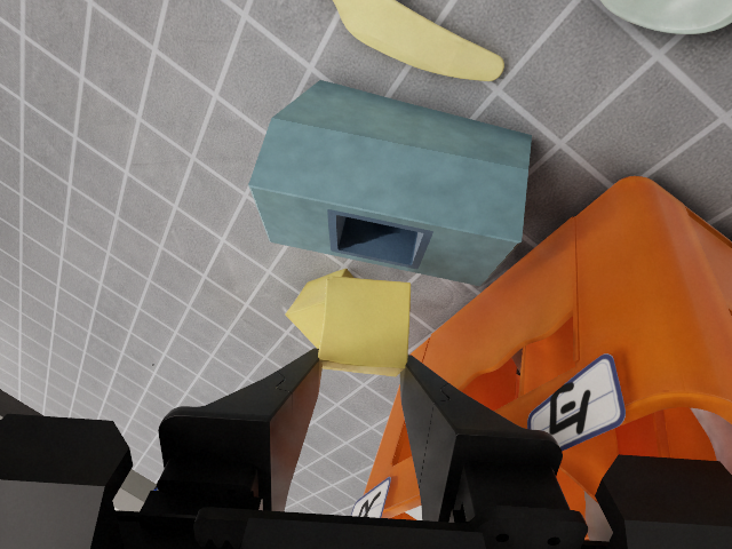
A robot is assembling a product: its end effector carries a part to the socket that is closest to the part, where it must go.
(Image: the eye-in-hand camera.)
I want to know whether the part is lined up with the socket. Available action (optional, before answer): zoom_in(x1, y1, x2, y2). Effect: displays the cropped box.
zoom_in(270, 170, 530, 430)
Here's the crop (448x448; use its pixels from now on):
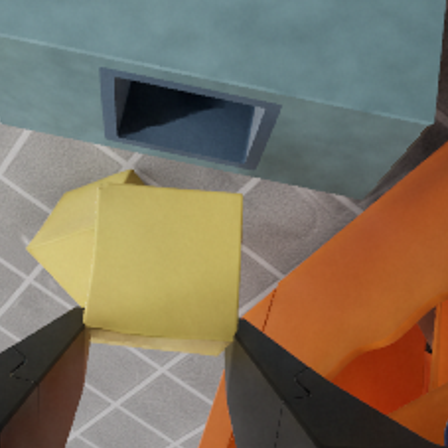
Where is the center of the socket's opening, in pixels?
(184, 123)
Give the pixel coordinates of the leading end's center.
(166, 208)
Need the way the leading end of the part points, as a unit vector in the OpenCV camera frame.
[0.06, -0.94, 0.35]
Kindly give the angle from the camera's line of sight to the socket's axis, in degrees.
65.5 degrees
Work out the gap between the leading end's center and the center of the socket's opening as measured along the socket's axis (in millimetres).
20.2 mm
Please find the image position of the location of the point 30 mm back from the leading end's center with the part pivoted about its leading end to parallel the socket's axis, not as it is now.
(141, 323)
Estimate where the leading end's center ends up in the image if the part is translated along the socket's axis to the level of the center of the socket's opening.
(181, 138)
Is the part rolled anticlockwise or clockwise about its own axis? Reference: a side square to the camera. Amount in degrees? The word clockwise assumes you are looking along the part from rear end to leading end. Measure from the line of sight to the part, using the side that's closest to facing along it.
clockwise, 3.1 degrees
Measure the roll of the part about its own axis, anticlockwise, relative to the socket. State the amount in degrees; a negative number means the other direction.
-1.6
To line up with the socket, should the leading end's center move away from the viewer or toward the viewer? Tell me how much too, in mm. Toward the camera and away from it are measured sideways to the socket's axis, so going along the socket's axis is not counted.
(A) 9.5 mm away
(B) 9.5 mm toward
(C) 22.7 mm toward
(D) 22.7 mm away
B
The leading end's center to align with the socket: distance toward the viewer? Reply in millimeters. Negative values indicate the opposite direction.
9.5
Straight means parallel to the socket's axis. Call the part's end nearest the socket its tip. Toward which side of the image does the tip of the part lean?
Left
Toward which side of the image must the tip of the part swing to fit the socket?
Right
